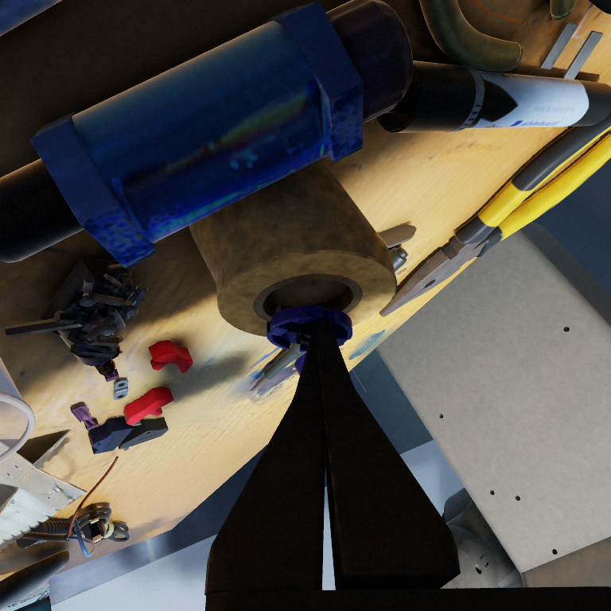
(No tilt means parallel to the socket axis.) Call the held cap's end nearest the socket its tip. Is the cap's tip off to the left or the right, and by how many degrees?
The right, 6°
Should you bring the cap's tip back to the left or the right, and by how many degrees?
The left, 6°
